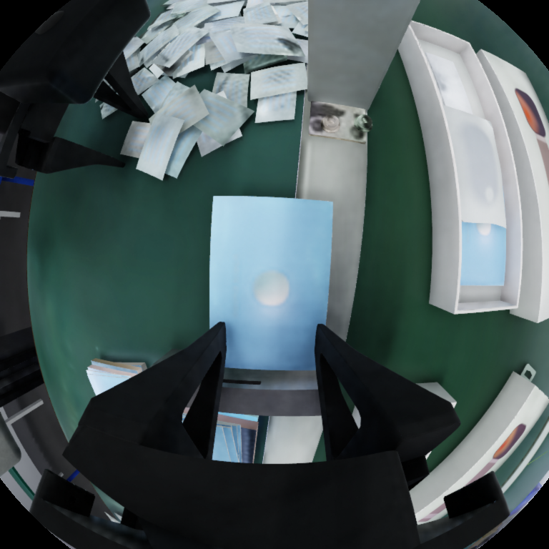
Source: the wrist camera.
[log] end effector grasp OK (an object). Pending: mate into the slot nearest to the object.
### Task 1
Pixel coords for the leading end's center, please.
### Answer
(265, 369)
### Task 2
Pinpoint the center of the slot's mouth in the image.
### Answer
(207, 379)
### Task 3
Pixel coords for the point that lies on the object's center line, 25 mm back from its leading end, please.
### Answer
(267, 324)
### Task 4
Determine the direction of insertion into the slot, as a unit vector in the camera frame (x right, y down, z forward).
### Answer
[0.04, 0.99, 0.09]
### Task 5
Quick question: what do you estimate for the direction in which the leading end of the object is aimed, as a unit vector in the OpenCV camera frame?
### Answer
[-0.05, 0.99, 0.10]
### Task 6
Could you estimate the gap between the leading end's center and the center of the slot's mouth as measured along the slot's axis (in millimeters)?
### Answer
6.8
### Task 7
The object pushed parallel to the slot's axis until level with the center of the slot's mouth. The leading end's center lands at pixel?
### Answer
(266, 380)
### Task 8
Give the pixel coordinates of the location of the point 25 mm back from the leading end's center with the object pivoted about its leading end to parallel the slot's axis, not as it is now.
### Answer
(263, 324)
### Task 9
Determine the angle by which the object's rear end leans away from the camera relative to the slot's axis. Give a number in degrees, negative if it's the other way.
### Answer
-1
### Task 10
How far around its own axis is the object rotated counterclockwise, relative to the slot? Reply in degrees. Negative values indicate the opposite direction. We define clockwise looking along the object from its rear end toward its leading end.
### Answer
7
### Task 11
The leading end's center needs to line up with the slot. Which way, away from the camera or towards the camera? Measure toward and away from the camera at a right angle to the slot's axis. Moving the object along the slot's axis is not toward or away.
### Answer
Away
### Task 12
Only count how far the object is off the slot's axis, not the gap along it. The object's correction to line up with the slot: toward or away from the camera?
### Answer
Away
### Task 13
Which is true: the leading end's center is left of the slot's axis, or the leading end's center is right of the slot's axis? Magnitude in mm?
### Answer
31.8 mm right
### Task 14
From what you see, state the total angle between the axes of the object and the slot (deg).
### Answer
5
